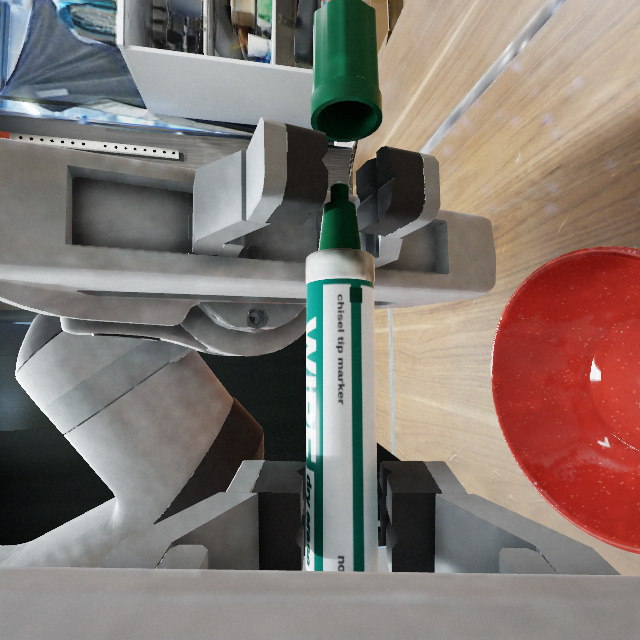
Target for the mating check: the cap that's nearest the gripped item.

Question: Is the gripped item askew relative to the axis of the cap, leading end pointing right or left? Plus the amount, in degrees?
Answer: Right, 1°
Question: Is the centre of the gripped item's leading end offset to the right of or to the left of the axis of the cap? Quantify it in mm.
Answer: Left, 2.0 mm
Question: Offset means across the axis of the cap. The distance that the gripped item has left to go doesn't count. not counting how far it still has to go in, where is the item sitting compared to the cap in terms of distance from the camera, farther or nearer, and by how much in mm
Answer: farther, 3.2 mm
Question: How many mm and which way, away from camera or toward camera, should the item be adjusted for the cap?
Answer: 3.2 mm toward the camera.
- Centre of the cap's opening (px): (346, 121)
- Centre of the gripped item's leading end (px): (339, 180)
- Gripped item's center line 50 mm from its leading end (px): (340, 380)
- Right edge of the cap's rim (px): (377, 119)
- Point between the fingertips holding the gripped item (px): (342, 487)
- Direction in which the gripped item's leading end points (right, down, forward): [0.00, -0.99, 0.10]
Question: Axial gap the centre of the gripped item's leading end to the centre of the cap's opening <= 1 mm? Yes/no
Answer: No
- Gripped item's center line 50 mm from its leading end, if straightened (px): (343, 380)
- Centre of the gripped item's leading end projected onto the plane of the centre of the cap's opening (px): (338, 129)
